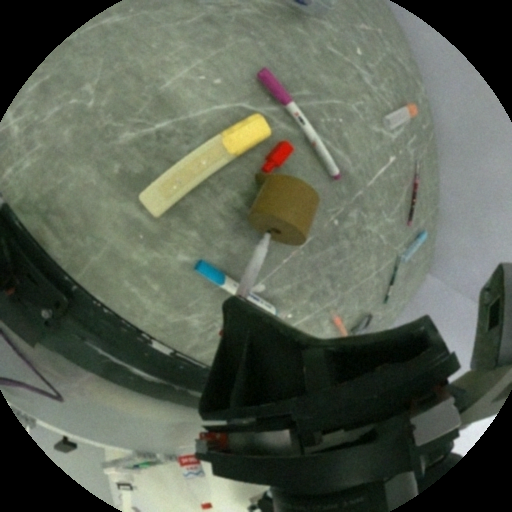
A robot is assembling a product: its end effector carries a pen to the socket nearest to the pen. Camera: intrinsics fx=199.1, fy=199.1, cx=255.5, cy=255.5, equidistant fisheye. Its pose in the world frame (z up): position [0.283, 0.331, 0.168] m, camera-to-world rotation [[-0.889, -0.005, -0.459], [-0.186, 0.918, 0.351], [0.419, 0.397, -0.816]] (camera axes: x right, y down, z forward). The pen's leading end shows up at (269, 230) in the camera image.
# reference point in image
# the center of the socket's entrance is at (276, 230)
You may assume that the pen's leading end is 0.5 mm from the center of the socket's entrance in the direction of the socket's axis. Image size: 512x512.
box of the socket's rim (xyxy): [270, 227, 281, 233]
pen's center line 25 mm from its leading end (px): (257, 258)
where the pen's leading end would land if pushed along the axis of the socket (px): (269, 229)
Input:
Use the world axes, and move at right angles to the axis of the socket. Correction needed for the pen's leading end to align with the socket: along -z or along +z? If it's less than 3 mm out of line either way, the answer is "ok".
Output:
+z
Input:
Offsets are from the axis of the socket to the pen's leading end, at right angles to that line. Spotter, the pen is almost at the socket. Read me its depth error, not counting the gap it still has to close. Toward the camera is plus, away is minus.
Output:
-3.6 mm
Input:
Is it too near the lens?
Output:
No
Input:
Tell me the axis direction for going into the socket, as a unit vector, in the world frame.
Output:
[-0.45, -0.82, -0.36]
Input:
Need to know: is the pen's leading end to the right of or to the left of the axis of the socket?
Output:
left
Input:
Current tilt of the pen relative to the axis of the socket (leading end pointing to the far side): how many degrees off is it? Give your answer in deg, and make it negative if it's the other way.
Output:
3
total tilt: 3 deg
